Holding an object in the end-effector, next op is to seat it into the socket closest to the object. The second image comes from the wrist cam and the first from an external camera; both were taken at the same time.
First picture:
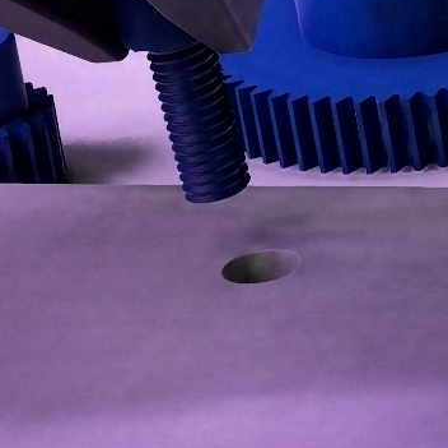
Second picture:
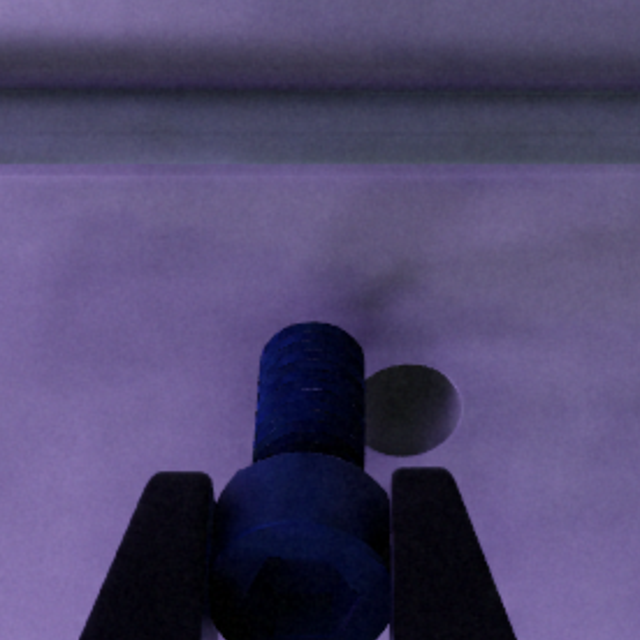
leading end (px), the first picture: (217, 188)
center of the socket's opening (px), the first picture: (261, 265)
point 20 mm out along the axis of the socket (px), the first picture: (232, 106)
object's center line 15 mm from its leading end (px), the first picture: (187, 71)
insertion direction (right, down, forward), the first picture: [0.16, 0.91, 0.37]
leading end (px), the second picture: (312, 361)
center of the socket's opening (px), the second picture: (405, 411)
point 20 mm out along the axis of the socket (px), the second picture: (428, 562)
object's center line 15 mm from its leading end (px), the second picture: (306, 475)
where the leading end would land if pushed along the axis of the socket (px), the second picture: (309, 322)
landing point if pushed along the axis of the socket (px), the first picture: (226, 232)

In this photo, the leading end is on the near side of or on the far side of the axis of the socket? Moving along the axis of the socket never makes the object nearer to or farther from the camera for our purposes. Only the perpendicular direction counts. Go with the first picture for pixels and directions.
far side

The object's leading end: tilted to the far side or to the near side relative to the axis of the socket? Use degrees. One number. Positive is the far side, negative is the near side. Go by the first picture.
-2

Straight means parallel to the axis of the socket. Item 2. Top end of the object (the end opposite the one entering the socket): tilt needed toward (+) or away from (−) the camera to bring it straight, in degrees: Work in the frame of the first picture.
2°

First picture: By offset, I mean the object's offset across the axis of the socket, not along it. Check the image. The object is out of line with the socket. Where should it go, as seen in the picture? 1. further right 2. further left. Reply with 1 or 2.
1

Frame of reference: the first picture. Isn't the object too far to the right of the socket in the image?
No

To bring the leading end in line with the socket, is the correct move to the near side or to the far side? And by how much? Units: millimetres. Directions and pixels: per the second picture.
10 mm to the far side

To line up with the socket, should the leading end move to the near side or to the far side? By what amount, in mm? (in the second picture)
10 mm to the far side
